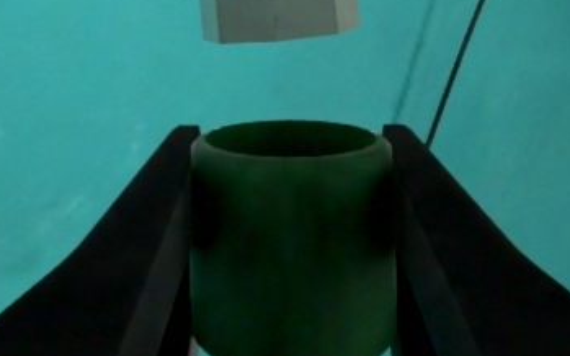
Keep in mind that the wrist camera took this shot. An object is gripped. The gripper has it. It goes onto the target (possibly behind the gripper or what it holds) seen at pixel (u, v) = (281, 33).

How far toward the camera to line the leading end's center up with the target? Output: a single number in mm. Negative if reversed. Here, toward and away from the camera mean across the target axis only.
-0.6

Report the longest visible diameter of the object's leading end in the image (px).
202

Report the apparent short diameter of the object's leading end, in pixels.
44

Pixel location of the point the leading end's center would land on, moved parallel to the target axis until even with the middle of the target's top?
(280, 33)

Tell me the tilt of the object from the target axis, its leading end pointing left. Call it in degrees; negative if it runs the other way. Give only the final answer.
-5

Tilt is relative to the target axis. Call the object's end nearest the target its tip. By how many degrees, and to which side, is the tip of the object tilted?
5° to the right

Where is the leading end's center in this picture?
(290, 136)

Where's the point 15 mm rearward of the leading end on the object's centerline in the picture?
(292, 272)

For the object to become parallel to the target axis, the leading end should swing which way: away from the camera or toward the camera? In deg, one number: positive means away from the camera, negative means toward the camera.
1

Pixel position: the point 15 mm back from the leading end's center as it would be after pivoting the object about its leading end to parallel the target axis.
(303, 272)

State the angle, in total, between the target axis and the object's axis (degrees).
5
